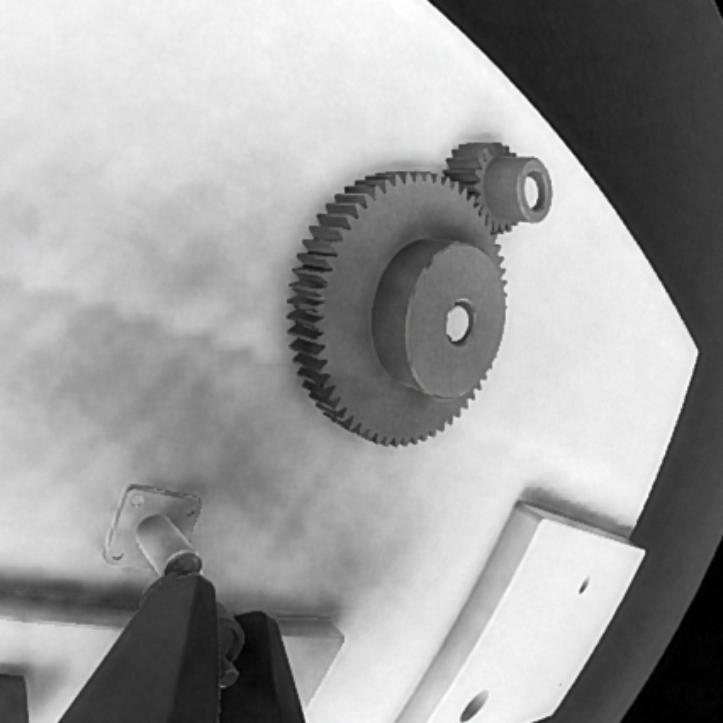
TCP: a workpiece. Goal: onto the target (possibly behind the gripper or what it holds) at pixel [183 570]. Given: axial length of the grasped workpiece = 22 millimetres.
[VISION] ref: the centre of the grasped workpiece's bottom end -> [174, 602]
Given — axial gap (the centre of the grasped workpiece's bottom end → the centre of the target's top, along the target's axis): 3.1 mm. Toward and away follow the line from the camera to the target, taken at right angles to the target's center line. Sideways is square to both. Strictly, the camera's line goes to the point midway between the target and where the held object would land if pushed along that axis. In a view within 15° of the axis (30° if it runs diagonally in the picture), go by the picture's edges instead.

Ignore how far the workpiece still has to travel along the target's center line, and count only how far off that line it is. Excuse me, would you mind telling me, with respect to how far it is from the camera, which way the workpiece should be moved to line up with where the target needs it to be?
Nearer the camera

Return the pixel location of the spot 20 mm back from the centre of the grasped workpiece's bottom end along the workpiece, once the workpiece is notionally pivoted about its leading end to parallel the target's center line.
[222, 670]

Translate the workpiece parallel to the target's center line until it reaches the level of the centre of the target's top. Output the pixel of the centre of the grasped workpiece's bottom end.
[168, 593]

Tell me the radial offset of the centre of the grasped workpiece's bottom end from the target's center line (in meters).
0.005 m
